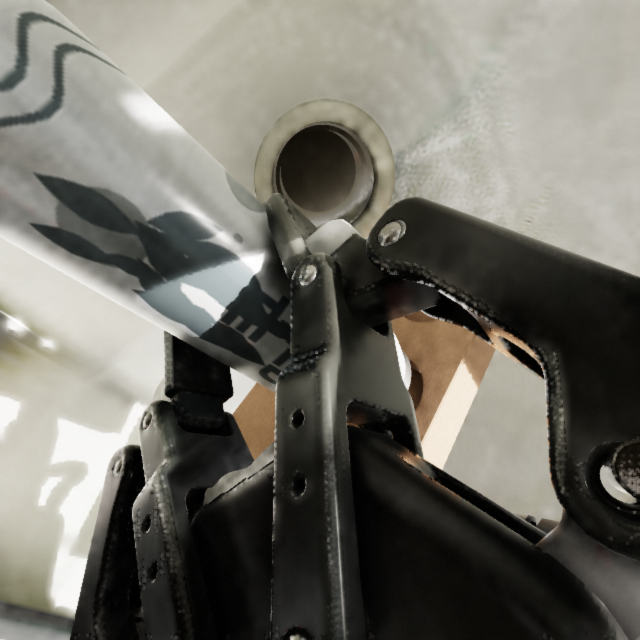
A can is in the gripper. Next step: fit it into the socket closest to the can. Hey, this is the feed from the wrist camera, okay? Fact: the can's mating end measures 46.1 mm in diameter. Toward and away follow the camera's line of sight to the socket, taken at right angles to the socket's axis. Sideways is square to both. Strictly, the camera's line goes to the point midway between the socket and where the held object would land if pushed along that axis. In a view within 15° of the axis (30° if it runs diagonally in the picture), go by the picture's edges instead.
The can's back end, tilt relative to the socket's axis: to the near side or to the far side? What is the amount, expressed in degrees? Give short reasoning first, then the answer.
Leading end at (370, 382)
50 mm back along its center line: (294, 325)
If it were straight, that would be at (307, 310)
The difference has a component of 1.6 px to the near side
At about 1.12 px/mm, that's 1.6 / 1.12 = 1.4 mm
Its back end leans asin(1.4 / 50) = 2° that way, so its leading end points to the far side
So: 2° to the near side
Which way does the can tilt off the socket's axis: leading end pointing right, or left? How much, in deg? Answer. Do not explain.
9° right
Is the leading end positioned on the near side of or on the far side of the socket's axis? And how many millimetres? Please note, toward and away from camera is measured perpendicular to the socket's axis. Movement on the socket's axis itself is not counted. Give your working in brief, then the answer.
Leading end at (370, 382), socket at (377, 393)
Gap along the axis ≈ 12.1 mm
Pushed straight in, it lands at (383, 396)
Its miss has a component of 6.4 px to the near side
Scale that way ≈ 1.52 px/mm
Offset = 6.4 / 1.52 = 4.2 mm
So: 4.2 mm to the near side
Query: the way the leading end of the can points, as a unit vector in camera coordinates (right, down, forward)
[0.68, 0.54, 0.50]
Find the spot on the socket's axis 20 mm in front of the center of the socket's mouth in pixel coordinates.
(356, 369)
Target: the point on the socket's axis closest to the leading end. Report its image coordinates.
(365, 379)
